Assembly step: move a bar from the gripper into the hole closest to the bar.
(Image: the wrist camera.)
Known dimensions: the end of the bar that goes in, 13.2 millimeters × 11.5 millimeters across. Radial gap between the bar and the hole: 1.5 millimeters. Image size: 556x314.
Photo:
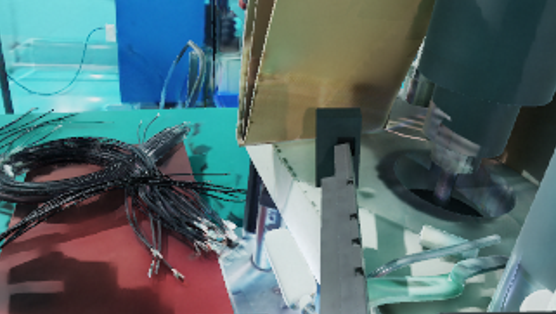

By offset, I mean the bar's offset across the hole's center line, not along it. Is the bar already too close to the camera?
Yes
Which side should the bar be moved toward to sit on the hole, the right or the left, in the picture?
right
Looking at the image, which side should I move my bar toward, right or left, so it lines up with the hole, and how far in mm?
Right, 2.6 mm
